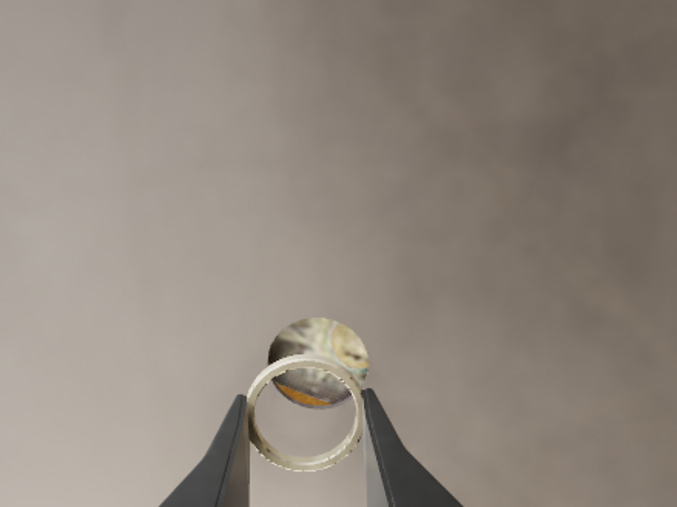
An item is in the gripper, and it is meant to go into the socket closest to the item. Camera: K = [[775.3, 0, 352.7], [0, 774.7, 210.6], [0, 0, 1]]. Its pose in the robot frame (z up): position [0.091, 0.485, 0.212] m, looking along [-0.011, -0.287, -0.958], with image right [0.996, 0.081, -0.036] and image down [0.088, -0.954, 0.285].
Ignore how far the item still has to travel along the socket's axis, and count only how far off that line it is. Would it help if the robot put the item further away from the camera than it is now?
Yes
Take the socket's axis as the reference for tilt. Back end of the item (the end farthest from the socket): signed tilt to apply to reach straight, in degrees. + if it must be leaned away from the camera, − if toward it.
6°
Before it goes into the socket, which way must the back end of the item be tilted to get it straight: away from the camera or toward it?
The back end must be tilted 6° away from the camera.
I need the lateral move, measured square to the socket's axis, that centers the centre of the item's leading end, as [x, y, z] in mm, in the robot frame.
[0.7, -6.2, 0.0]
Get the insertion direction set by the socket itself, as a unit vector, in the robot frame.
[0.00, 0.00, -1.00]
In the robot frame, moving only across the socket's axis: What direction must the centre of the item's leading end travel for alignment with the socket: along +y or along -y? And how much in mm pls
6.2 mm -y
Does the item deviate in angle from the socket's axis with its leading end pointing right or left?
left
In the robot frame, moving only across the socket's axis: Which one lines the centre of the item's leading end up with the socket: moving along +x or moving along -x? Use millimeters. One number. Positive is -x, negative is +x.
-0.7
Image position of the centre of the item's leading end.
(305, 410)
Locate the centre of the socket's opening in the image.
(318, 364)
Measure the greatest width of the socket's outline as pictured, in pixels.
102
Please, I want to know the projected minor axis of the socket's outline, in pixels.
90
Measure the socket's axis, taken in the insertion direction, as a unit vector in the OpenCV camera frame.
[0.04, -0.29, 0.96]
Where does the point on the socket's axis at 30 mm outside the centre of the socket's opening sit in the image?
(308, 418)
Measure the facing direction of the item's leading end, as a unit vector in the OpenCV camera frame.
[-0.06, -0.20, 0.98]
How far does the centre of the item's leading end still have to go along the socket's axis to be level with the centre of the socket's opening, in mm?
36.5 mm
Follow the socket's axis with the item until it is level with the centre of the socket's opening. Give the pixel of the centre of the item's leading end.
(317, 345)
